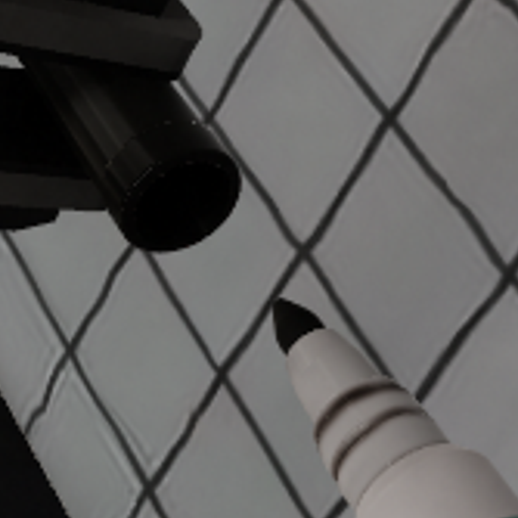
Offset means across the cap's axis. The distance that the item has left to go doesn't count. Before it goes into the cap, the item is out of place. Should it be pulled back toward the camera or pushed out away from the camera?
Pushed out

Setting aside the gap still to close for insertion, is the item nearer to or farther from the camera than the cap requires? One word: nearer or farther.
nearer

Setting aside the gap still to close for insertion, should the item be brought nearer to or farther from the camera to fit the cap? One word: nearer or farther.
farther
